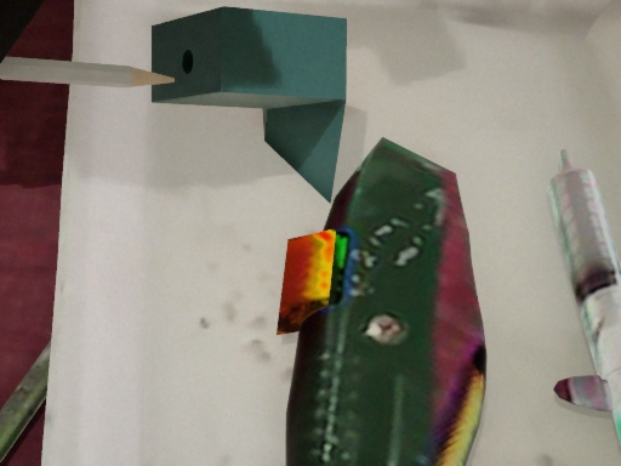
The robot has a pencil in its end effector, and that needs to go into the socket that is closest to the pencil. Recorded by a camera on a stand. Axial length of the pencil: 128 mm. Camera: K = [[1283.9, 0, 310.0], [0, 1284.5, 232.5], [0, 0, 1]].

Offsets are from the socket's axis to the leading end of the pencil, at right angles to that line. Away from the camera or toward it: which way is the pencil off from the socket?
away
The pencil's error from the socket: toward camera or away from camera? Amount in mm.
Away from camera, 3.0 mm.
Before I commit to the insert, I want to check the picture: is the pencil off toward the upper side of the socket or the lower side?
It's off toward the lower side in the picture.
